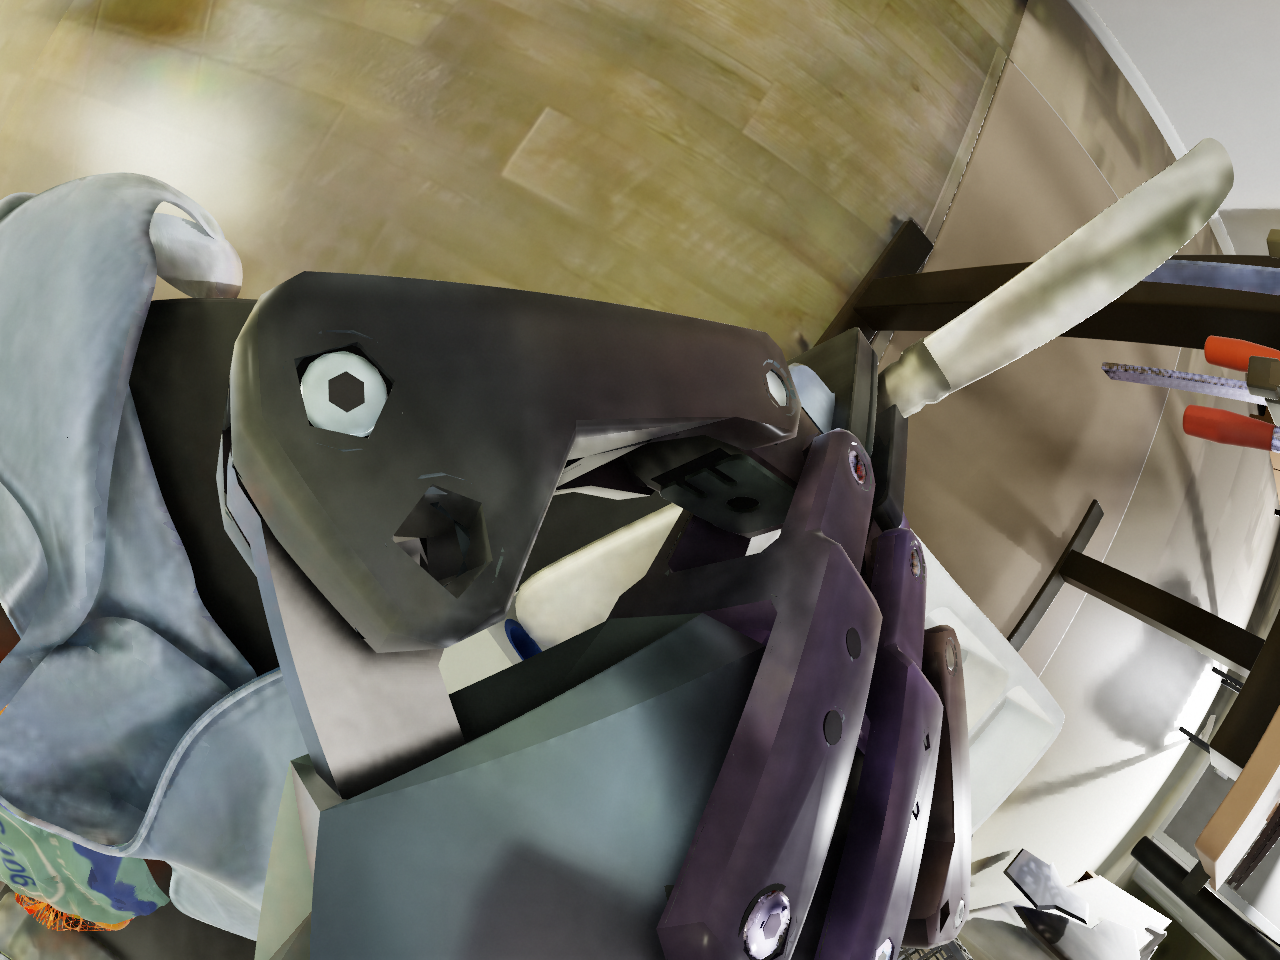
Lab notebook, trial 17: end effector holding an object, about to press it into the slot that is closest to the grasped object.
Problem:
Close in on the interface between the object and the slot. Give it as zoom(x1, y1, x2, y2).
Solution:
zoom(440, 460, 730, 750)
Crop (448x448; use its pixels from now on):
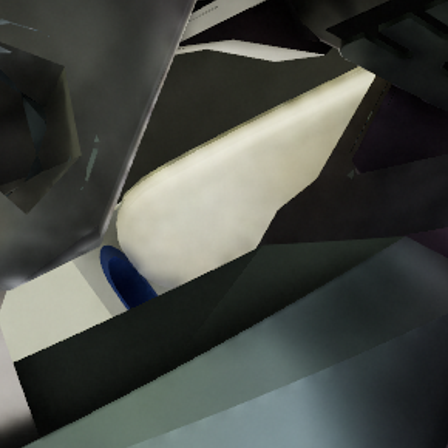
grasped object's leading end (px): (130, 258)
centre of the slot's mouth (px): (148, 309)
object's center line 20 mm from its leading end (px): (212, 210)
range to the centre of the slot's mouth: 15.5 cm
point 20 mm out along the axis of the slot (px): (223, 272)
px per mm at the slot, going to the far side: 4.1
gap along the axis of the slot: 2 mm
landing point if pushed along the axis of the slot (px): (122, 263)
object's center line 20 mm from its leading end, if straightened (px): (205, 215)
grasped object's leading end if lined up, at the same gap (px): (156, 305)
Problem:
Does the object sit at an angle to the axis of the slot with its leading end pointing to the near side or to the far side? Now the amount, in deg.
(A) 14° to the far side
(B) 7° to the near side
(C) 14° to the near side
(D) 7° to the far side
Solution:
B
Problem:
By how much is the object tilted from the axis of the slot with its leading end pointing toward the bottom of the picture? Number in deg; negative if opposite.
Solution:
+1
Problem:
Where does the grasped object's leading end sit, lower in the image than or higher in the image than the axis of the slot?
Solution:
higher
